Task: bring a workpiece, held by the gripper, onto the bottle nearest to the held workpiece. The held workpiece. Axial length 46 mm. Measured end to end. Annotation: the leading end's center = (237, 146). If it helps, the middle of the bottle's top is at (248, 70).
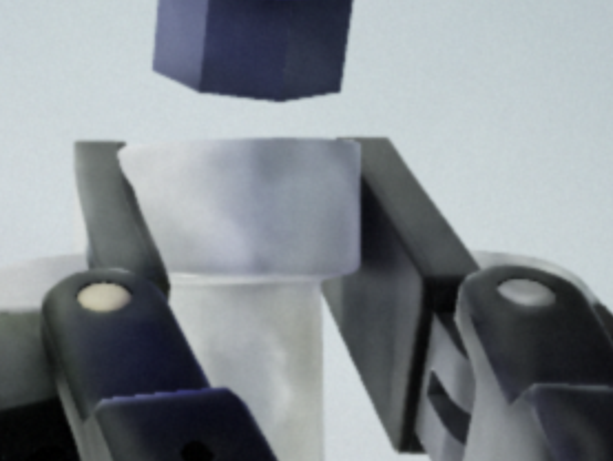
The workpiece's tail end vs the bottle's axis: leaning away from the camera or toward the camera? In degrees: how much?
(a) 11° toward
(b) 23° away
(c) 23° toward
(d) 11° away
c
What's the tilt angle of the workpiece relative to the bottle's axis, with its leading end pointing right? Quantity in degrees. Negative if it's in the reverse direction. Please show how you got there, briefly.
Leading end at (237, 146)
20 mm back along its center line: (242, 314)
If it were straight, that would be at (221, 296)
The difference has a component of 22.5 px right
At about 8.32 px/mm, that's 22.5 / 8.32 = 2.7 mm
Its tail end leans asin(2.7 / 20) = 8° that way, so its leading end points left
Final answer: -8
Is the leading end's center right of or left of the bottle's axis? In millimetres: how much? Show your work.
Leading end at (237, 146), bottle at (248, 70)
Gap along the axis ≈ 9.4 mm
Pushed straight on, it lands at (246, 71)
Its miss has a component of 2.5 px left
Scale that way ≈ 8.64 px/mm
Offset = 2.5 / 8.64 = 0.3 mm
Final answer: 0.3 mm left
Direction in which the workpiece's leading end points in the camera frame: [-0.02, -1.00, 0.05]
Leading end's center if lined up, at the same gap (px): (240, 145)
